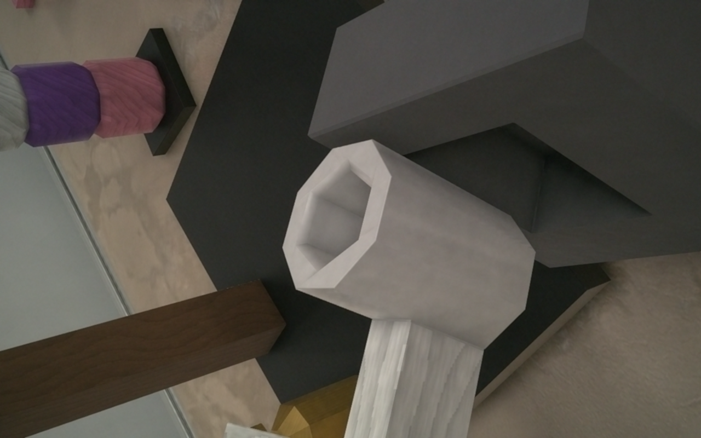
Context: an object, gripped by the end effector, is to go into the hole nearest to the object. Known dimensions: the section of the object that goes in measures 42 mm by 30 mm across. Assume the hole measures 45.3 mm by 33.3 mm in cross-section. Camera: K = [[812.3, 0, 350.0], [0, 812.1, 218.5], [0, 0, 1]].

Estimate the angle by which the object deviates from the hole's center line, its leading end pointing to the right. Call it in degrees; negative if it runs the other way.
+1
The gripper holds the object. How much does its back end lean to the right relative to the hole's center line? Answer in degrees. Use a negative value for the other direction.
-1
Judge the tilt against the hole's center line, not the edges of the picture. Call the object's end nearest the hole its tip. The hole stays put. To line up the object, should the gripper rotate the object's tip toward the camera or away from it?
Rotate the tip 3° away from the camera.
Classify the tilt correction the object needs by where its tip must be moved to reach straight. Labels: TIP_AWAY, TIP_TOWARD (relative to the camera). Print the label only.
TIP_AWAY
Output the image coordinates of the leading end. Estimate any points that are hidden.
(425, 183)
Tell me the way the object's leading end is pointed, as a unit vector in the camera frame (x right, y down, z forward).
[0.24, -0.93, 0.27]
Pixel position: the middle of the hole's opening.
(524, 185)
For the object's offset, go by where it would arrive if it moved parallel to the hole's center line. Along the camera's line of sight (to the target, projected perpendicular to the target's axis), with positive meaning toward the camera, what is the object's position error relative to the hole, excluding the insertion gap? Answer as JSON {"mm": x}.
{"mm": 3.6}
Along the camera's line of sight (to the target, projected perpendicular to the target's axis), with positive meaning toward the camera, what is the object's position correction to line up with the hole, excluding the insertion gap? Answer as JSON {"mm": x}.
{"mm": -3.6}
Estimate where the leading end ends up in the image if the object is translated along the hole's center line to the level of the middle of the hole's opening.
(430, 161)
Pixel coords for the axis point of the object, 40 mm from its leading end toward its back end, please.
(382, 368)
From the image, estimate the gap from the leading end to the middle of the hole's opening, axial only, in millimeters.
5.1 mm
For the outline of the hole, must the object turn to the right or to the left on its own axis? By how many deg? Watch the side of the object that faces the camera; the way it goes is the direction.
left, 2°
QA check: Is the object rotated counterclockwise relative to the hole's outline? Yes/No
No
